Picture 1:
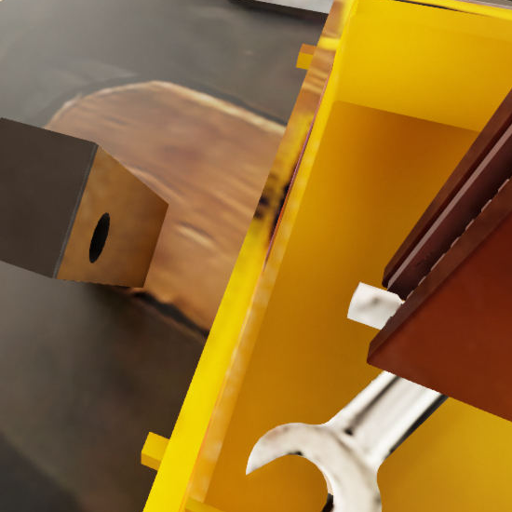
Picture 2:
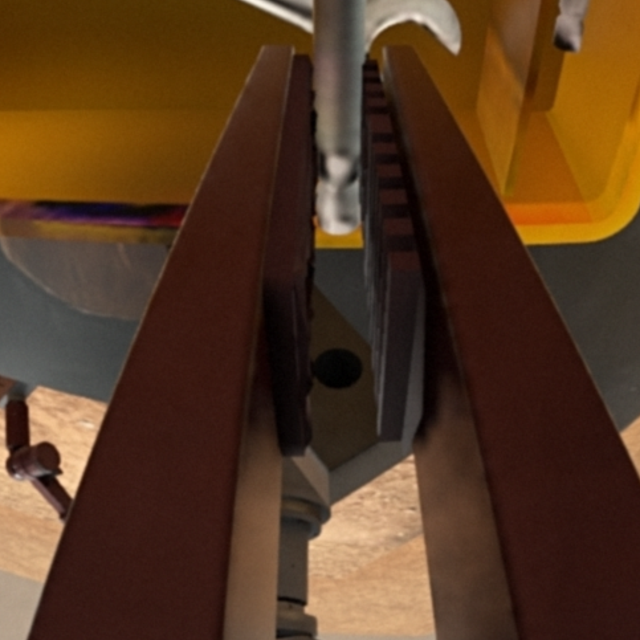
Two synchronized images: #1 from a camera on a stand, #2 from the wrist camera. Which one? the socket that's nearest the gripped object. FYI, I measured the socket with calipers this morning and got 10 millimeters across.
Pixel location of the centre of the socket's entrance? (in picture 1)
(99, 237)
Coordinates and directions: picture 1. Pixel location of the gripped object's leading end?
(352, 299)
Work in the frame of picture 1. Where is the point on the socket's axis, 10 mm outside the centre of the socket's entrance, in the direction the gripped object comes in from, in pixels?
(149, 253)
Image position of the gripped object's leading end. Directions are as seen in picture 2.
(338, 222)
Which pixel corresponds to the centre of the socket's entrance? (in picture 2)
(337, 368)
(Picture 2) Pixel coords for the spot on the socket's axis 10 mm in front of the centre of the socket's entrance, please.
(337, 339)
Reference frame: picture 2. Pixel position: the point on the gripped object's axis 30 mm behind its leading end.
(339, 25)
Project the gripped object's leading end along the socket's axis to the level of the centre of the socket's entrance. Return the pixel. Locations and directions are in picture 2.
(338, 388)
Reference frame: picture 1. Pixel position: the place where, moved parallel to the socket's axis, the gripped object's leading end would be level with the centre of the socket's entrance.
(98, 221)
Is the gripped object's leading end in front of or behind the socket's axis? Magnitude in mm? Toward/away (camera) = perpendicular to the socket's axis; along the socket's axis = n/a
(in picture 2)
in front, 4.9 mm
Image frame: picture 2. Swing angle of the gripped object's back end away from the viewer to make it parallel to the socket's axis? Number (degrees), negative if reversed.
-3
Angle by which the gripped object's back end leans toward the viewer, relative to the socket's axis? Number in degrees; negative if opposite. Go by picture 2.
-3
